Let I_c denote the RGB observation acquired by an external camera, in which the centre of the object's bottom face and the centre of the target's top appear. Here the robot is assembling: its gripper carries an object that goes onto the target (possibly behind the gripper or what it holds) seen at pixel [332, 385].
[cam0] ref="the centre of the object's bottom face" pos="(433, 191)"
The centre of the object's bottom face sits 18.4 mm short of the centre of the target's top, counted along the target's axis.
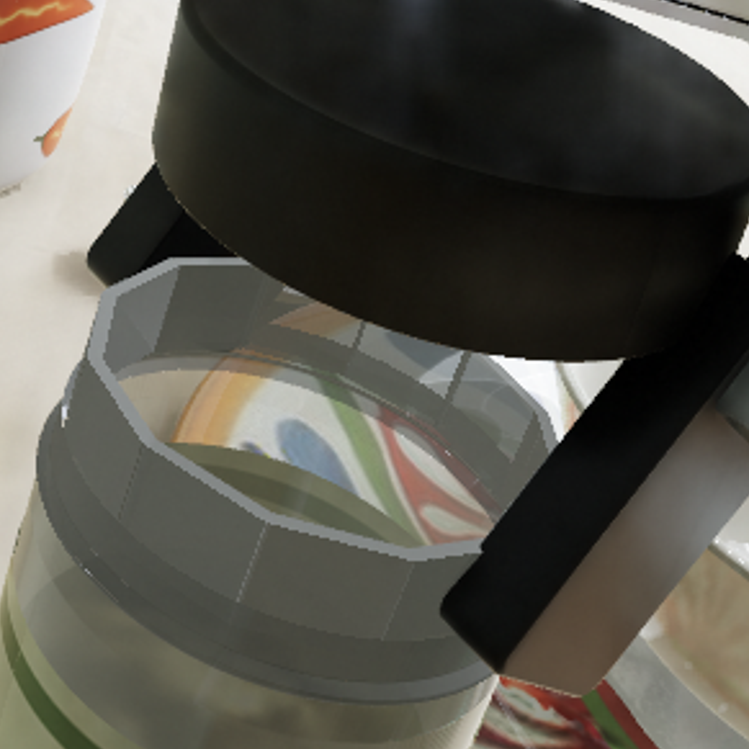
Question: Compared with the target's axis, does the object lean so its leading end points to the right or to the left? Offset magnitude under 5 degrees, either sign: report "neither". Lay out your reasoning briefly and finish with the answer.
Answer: Leading end at (433, 191)
10 mm back along its center line: (465, 89)
If it were straight, that would be at (472, 88)
The difference has a component of 6.3 px to the left
At about 11.92 px/mm, that's 6.3 / 11.92 = 0.5 mm
Its top leans asin(0.5 / 10) = 3° that way, so its leading end points to the right
=> neither

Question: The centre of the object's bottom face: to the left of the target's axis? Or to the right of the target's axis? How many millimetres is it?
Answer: right, 2.3 mm

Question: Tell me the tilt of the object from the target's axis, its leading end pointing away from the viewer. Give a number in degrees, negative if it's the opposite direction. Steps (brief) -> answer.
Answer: If it were straight, the object would be seen about 69° from end-on
It's seen about 65° from end-on
Its top leans 69 - 65 = 4° toward the viewer, so its leading end points away from the viewer
=> +4

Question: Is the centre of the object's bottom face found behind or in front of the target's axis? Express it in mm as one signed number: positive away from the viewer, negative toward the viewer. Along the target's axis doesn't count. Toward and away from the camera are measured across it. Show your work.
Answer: Leading end at (433, 191), target at (332, 385)
Gap along the axis ≈ 18.4 mm
Pushed straight on, it lands at (366, 367)
Its miss has a component of 30.0 px away from the viewer
Scale that way ≈ 5.39 px/mm
Offset = 30.0 / 5.39 = 5.6 mm
=> +5.6

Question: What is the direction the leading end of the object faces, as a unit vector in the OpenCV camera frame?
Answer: [-0.22, 0.88, 0.42]

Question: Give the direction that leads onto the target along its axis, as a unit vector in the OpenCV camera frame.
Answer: [-0.29, 0.89, 0.35]

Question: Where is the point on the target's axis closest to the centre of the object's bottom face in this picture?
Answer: (399, 204)
